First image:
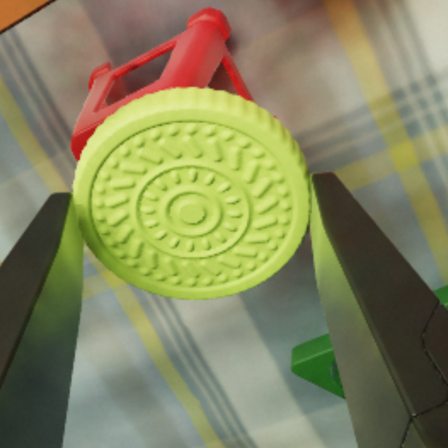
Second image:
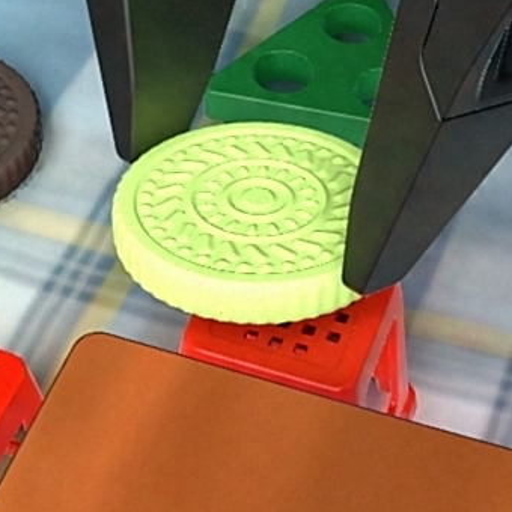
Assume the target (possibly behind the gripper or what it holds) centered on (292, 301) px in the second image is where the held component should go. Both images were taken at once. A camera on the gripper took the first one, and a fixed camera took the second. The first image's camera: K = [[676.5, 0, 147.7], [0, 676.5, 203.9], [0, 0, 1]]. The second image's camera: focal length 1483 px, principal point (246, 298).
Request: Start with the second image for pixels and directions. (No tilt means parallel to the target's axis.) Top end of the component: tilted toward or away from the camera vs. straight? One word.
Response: away
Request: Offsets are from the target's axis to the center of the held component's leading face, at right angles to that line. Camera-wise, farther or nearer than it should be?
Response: Farther
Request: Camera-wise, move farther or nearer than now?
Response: Nearer
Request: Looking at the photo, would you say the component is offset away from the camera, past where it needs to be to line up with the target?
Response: Yes
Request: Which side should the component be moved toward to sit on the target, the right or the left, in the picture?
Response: right
